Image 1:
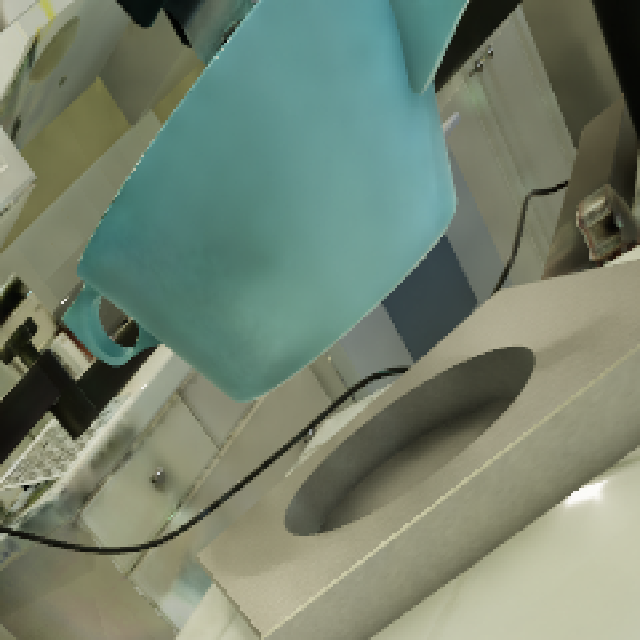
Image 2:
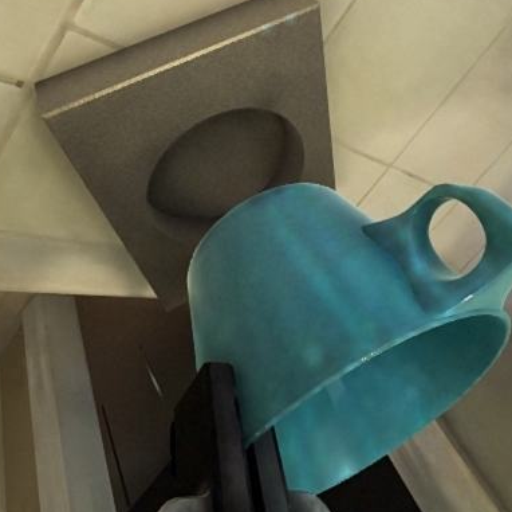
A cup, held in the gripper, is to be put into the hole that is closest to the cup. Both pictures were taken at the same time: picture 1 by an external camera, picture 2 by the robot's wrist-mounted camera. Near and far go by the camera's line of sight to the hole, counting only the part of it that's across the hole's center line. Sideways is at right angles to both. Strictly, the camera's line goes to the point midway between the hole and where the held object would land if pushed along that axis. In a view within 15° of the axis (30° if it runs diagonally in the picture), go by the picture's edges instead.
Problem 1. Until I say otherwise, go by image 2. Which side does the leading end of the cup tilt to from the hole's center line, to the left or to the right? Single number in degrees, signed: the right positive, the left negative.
+1
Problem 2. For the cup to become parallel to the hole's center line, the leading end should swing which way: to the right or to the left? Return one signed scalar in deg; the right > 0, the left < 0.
-1
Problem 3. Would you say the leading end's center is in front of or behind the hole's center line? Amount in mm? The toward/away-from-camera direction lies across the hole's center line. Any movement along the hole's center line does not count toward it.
in front, 4.8 mm
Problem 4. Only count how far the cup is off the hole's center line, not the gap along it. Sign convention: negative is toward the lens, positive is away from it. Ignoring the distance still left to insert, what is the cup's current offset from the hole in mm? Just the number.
-4.8
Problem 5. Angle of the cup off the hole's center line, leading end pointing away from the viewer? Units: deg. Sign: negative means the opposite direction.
+1
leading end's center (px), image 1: (336, 317)
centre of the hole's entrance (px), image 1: (393, 446)
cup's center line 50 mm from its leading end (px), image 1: (242, 158)
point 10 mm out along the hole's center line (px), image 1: (378, 421)
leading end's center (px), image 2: (272, 248)
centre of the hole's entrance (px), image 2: (232, 181)
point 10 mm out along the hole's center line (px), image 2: (241, 196)
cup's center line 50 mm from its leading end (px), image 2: (344, 372)
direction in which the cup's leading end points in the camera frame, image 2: [-0.42, -0.56, 0.71]
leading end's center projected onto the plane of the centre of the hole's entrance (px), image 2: (227, 176)
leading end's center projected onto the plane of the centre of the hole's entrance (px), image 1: (404, 435)
